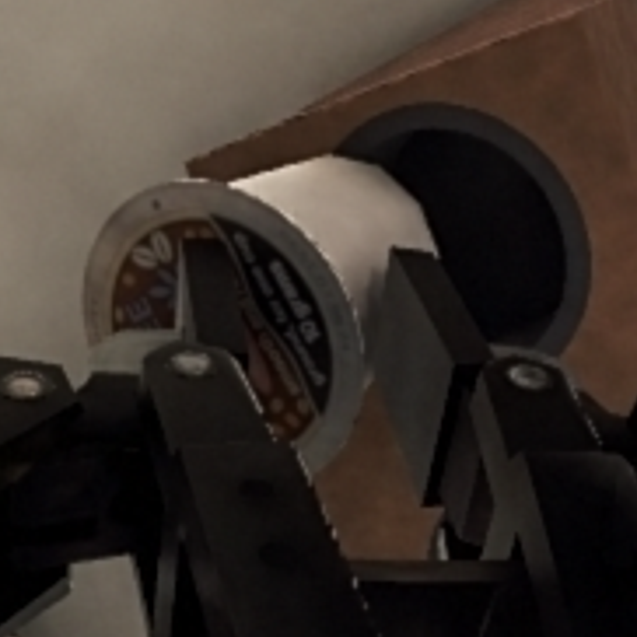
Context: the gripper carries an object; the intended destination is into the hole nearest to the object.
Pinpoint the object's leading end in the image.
[346, 253]

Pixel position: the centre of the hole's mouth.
[443, 255]

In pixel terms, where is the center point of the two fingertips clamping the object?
[297, 302]

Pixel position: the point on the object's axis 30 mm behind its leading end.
[264, 308]

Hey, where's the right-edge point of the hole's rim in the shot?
[564, 285]

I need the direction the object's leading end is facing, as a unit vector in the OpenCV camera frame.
[0.60, -0.35, 0.72]

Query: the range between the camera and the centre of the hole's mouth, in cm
20.8 cm

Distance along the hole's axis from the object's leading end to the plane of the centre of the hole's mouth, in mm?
2.5 mm

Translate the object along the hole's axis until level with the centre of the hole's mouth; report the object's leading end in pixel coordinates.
[352, 249]

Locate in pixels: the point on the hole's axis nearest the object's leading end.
[438, 259]
